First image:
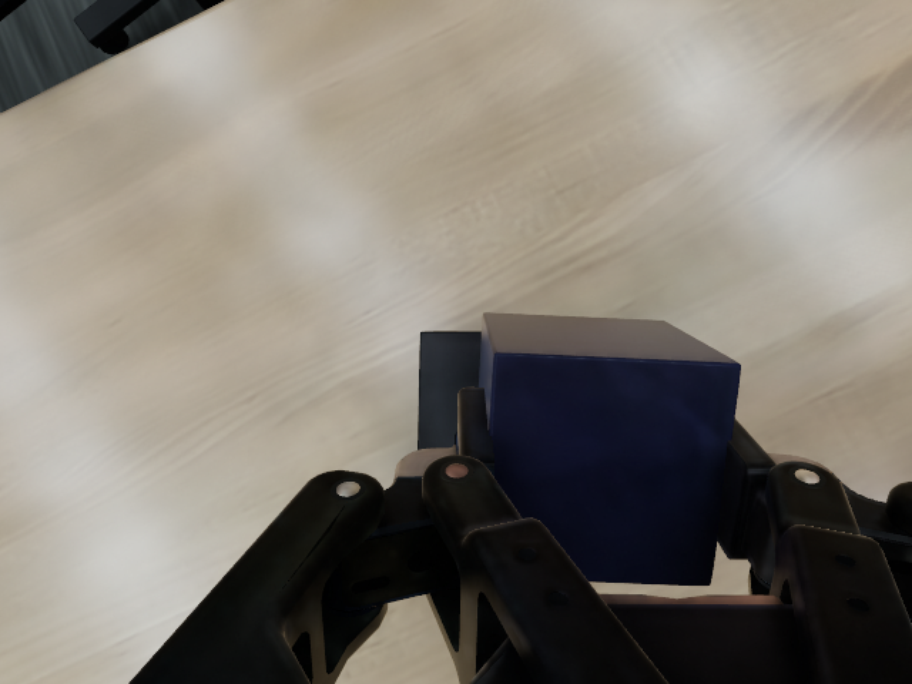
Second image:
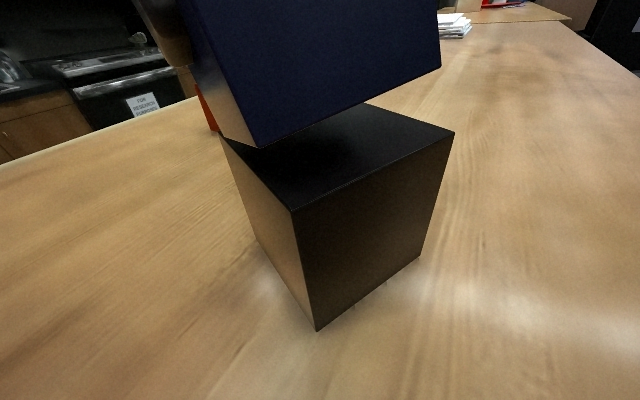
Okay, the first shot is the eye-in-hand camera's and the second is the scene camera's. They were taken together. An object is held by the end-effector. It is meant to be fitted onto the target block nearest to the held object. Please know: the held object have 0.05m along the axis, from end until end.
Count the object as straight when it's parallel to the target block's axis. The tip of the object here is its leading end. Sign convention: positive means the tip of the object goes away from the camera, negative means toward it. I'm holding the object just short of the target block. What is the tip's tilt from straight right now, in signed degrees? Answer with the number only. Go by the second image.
-12
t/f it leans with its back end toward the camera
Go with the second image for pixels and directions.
false
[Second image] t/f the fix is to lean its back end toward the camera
true
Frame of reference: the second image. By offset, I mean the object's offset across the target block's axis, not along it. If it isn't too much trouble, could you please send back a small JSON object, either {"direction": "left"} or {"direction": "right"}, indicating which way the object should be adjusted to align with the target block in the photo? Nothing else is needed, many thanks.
{"direction": "right"}
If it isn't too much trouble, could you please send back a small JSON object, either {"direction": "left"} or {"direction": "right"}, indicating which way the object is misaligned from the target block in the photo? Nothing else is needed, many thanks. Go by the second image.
{"direction": "left"}
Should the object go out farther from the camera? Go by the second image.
Yes
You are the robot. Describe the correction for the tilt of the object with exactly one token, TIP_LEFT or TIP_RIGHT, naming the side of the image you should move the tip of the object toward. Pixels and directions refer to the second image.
TIP_LEFT
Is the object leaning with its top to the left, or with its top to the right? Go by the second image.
Top to the left
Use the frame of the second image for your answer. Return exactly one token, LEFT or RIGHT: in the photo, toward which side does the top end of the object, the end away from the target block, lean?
LEFT
